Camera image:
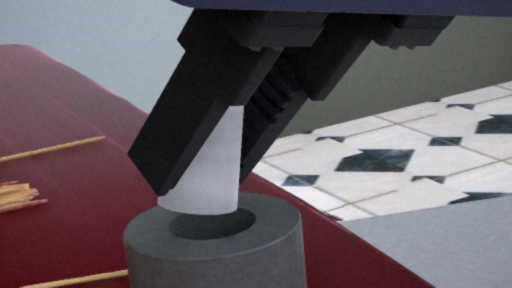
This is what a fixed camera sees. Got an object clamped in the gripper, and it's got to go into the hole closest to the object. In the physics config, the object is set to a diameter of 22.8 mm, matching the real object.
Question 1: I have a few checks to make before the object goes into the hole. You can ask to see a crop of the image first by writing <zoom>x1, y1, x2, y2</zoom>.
<zoom>90, 58, 320, 288</zoom>
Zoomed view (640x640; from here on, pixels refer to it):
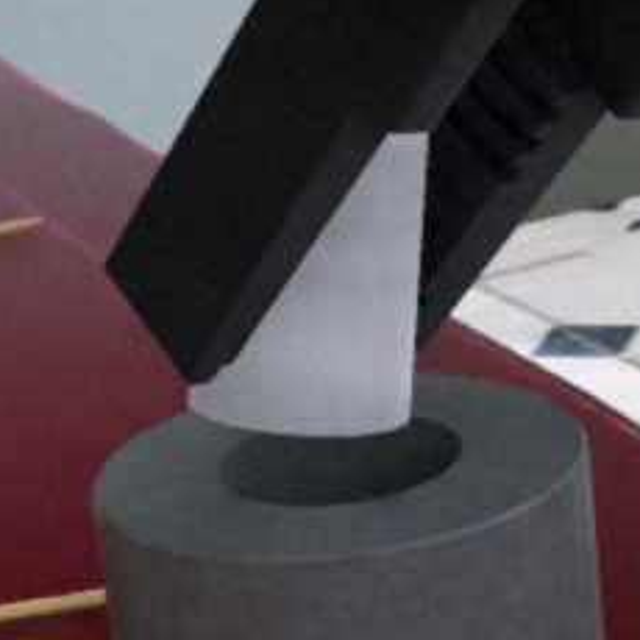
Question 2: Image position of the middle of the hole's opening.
x=339, y=457
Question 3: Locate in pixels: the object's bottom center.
x=298, y=409
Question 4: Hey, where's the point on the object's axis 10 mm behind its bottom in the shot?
x=306, y=311
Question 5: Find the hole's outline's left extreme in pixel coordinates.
x=213, y=472
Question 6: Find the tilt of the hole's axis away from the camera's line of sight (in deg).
69.1
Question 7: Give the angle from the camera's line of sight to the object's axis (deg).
77.1
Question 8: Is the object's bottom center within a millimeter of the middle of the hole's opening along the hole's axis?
No
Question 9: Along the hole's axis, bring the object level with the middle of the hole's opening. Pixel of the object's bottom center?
x=308, y=492
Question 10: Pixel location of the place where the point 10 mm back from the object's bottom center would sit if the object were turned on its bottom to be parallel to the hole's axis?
x=288, y=315
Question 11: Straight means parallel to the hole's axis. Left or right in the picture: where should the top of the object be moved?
Left
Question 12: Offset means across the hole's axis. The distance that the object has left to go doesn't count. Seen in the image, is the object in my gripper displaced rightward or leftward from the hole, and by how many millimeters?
Leftward, 3.6 mm
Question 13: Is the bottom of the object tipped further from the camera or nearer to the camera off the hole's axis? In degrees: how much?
6.8° nearer
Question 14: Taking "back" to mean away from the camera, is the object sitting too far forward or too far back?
too far forward
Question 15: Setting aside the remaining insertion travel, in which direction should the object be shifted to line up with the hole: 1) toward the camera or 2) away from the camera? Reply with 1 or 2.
2
